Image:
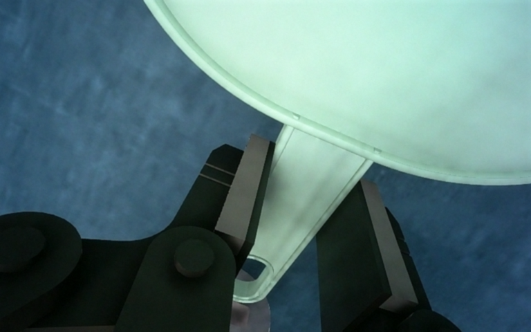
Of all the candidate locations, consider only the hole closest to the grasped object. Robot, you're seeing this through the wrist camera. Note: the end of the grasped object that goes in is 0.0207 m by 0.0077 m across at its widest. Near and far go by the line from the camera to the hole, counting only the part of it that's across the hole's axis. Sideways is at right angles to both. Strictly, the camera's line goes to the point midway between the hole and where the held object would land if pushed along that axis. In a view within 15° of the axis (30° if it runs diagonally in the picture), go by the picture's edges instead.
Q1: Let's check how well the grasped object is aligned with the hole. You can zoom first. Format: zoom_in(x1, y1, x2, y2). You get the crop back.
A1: zoom_in(140, 112, 360, 332)
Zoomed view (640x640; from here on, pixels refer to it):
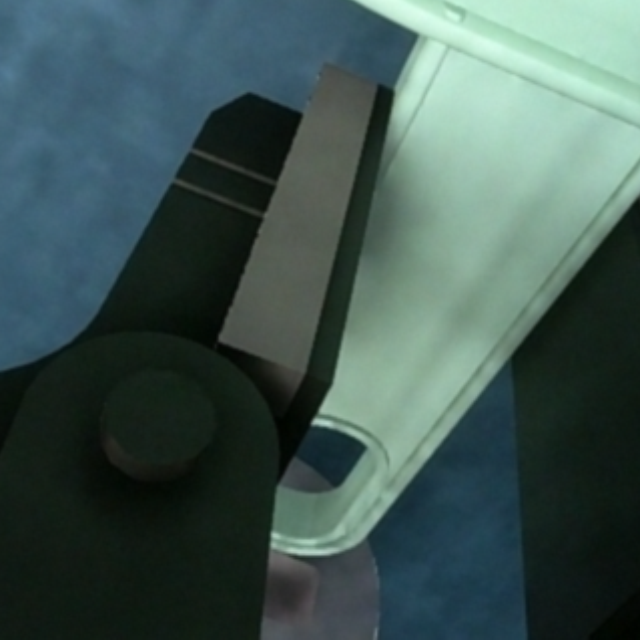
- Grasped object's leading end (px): (272, 524)
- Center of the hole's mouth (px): (239, 572)
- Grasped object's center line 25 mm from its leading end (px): (337, 419)
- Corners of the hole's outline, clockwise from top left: (174, 514), (321, 568), (308, 632), (151, 576)
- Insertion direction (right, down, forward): [-0.36, 0.74, 0.57]
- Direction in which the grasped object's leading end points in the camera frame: [-0.36, 0.73, 0.58]
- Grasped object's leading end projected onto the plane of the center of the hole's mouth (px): (255, 553)
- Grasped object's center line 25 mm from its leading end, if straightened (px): (335, 416)
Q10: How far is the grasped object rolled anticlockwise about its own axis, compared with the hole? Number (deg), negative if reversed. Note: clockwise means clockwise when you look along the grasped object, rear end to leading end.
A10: 1.0
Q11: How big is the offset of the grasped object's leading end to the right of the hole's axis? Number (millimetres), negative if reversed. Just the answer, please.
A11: 0.6
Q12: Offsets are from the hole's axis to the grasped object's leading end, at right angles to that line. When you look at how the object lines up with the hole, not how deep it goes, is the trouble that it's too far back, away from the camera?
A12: Yes
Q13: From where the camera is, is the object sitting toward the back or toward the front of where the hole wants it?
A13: back
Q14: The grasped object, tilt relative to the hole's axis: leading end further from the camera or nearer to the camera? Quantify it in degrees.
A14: Further, 0.5°
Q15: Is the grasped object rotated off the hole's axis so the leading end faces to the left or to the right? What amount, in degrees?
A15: Left, 0.8°
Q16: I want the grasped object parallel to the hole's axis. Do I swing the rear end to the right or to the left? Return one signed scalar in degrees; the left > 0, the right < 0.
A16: 0.8
